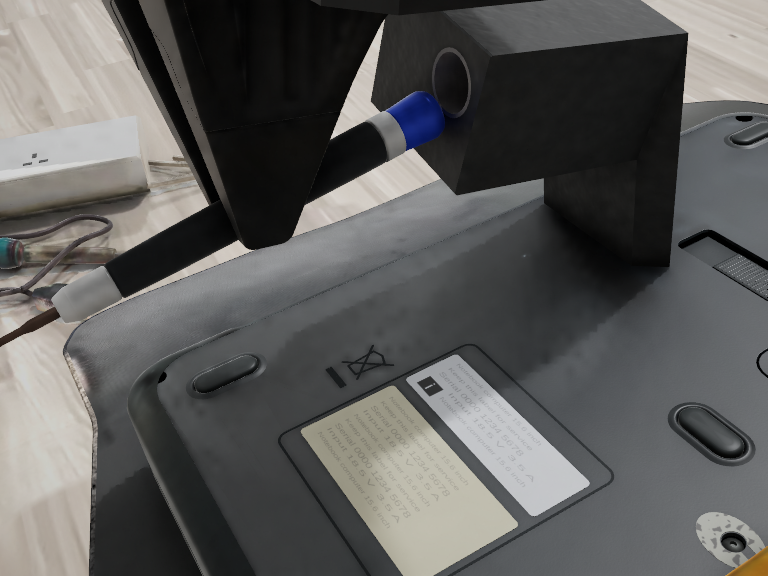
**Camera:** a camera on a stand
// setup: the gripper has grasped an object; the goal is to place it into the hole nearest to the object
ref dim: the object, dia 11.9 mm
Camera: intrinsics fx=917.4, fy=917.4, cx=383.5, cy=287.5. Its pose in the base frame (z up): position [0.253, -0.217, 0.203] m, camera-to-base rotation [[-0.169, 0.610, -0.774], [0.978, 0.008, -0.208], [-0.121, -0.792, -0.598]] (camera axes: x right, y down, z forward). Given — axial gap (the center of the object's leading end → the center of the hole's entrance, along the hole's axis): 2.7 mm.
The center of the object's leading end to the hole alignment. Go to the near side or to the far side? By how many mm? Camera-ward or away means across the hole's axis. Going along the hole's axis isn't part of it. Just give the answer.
near side, 4.6 mm
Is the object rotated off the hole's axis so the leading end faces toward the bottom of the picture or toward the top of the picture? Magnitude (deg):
up, 18°
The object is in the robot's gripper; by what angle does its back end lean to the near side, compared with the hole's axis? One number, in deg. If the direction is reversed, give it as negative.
-6
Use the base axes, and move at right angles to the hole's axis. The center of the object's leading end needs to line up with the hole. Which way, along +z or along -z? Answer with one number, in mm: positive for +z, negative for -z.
6.9
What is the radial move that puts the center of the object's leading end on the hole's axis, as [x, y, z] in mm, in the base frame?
[0.6, 2.4, 6.9]
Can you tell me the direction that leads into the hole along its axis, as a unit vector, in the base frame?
[-0.63, 0.75, -0.21]
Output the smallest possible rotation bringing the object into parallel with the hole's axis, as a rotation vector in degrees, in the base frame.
[-14, -12, -1]
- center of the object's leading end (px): [433, 110]
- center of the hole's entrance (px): [450, 83]
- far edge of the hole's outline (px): [434, 85]
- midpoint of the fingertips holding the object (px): [245, 229]
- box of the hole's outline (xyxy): [434, 51, 468, 113]
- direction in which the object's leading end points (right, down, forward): [0.83, -0.49, 0.28]
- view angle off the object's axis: 66°
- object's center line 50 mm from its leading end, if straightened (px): [233, 139]
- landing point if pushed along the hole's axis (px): [443, 109]
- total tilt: 19°
